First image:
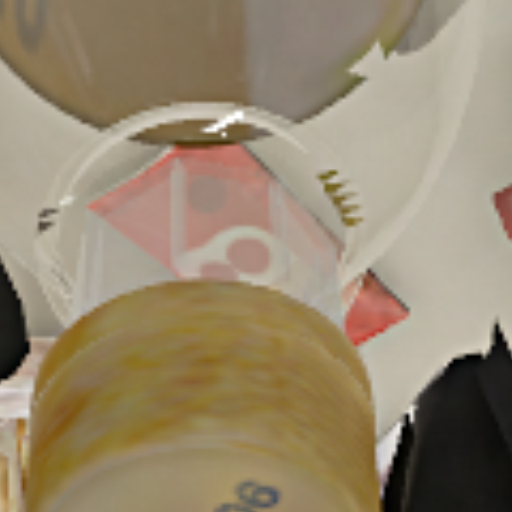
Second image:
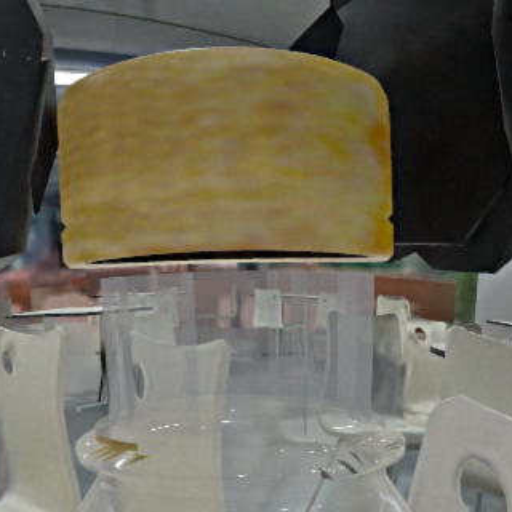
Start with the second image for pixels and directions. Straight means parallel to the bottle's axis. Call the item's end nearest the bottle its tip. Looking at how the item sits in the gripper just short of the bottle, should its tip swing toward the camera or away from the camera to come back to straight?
Its tip should swing 1.6° away from the camera.
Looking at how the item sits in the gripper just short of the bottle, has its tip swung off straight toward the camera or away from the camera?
Its tip has swung 1.6° toward the camera.
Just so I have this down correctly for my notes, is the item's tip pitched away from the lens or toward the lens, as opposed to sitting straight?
Toward
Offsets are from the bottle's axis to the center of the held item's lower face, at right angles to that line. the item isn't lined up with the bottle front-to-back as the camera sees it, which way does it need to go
forward, toward the camera
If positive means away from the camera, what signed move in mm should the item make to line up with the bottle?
-3.3 mm
